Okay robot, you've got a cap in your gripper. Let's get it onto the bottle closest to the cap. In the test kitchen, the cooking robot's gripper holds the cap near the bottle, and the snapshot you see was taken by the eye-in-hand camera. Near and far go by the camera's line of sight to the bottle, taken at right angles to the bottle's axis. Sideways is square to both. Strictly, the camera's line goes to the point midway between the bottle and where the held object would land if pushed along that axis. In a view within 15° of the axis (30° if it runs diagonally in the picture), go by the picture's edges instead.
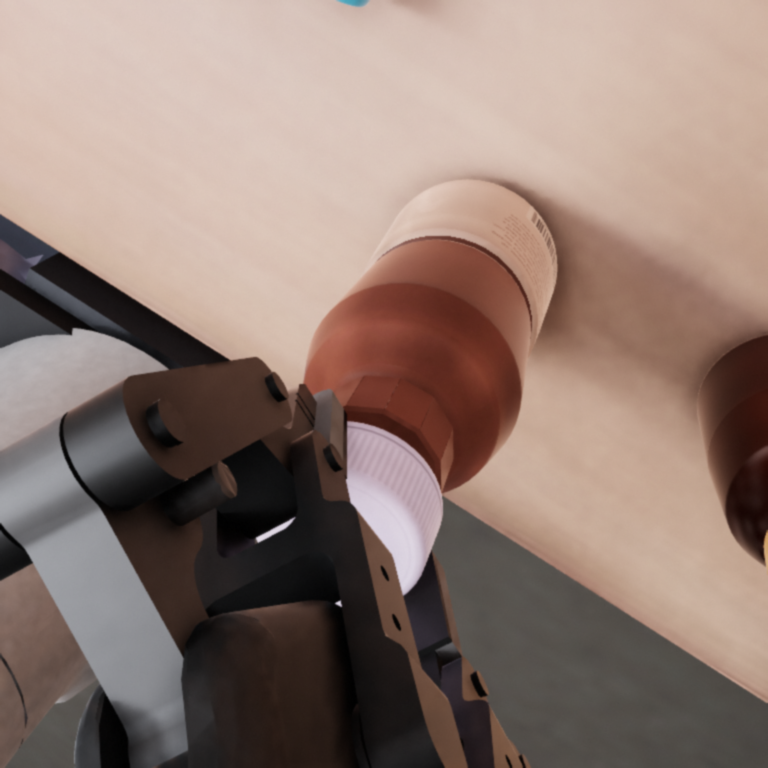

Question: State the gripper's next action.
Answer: Shift the cap 5.7 mm closer to the camera. Then slide it straight on.
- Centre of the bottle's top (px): [369, 470]
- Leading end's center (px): [359, 492]
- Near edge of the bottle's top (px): [397, 414]
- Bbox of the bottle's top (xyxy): [300, 405, 441, 530]
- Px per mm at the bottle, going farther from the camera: 3.3
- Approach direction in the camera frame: [0.26, -0.46, 0.85]
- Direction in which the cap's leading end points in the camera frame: [0.26, -0.48, 0.84]
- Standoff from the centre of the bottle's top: 2.1 mm
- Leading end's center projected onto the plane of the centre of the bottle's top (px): [362, 487]
